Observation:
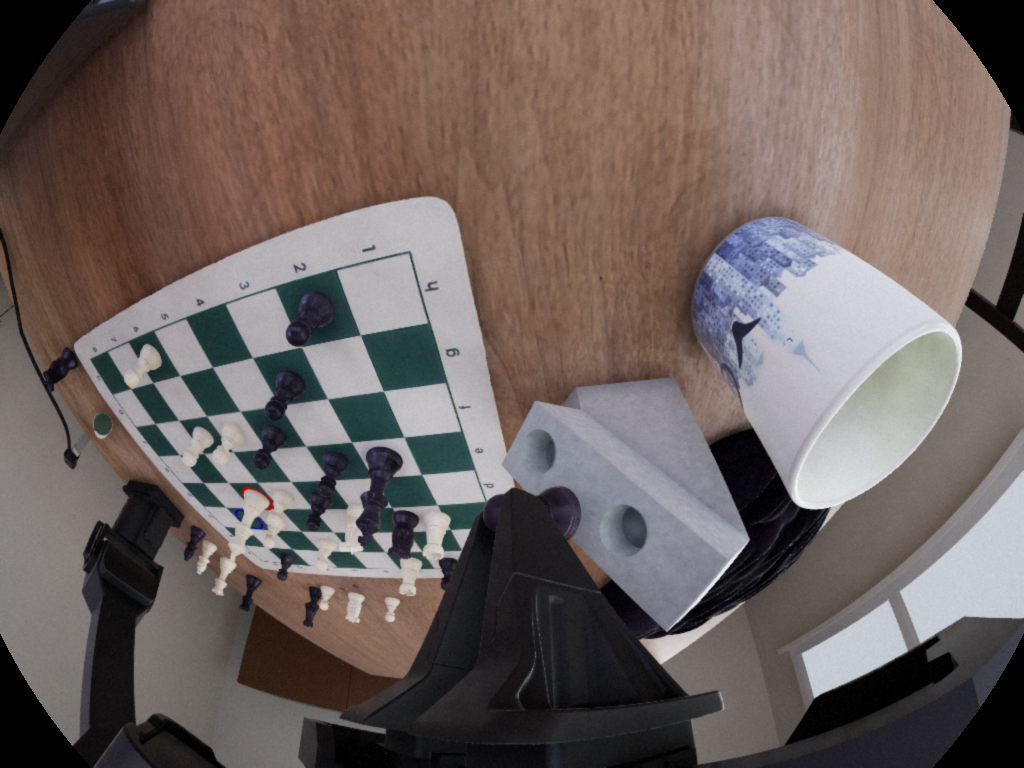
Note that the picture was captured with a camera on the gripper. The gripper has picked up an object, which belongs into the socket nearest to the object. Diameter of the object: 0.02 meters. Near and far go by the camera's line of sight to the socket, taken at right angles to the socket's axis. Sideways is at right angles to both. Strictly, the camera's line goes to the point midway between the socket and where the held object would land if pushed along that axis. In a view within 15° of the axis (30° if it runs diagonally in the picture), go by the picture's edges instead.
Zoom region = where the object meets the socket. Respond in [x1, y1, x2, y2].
[400, 410, 660, 670]
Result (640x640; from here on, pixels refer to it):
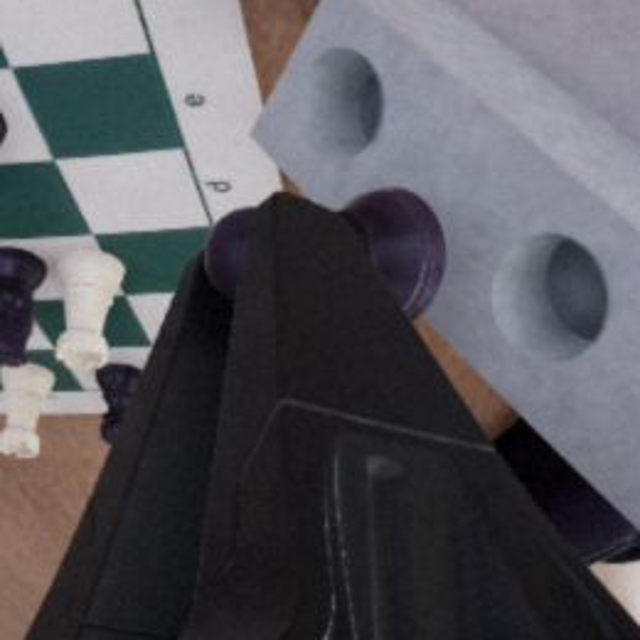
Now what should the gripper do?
Swing the object's tail end 5.3° down in the image and 2.3° towards the camera, pivoting on its leading end. Shift the object 10.9 mm down in the image and 8.5 mm towards the camera. Then guide it straight in.
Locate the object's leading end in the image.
[390, 257]
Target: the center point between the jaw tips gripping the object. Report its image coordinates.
[265, 238]
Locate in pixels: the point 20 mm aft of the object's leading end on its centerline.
[287, 256]
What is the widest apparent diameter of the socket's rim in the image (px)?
131
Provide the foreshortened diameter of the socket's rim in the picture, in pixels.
116
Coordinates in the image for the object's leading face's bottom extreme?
[399, 326]
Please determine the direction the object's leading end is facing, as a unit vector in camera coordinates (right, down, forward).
[0.74, 0.24, 0.63]
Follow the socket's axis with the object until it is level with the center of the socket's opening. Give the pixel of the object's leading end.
[490, 242]
